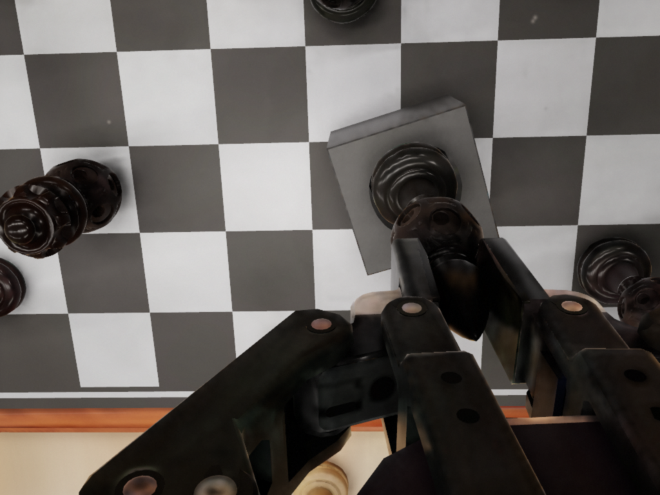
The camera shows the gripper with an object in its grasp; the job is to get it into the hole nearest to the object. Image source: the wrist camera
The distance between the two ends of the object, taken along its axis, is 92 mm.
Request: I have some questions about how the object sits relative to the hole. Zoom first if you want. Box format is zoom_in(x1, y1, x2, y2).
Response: zoom_in(250, 120, 570, 440)
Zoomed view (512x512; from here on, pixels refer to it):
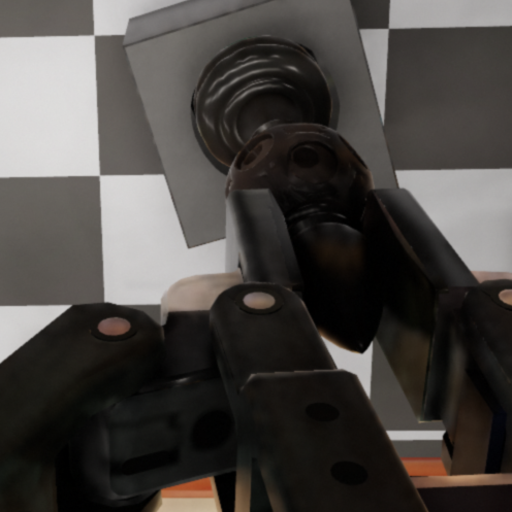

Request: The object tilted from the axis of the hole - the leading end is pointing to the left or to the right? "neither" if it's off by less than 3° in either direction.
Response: left

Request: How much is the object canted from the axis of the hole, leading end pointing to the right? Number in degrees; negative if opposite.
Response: -4

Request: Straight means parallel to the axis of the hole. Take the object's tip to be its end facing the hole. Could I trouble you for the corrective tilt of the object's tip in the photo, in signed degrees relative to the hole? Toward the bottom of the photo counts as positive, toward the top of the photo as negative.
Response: +12°

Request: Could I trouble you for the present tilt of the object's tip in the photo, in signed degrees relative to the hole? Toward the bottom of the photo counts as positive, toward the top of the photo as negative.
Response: -12°

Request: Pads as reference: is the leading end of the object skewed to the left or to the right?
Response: left

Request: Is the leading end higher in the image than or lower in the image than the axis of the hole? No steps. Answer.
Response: higher

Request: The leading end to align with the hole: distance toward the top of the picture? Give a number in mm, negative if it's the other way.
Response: -5
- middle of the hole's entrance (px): [265, 112]
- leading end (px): [257, 96]
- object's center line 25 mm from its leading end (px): [276, 147]

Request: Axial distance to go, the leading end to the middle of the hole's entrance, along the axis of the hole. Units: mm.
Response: Can't tell exactly when looking along the axis: about 0 to 17 mm. A side view would help.
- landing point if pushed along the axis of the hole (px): [255, 91]
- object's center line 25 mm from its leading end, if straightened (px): [267, 122]
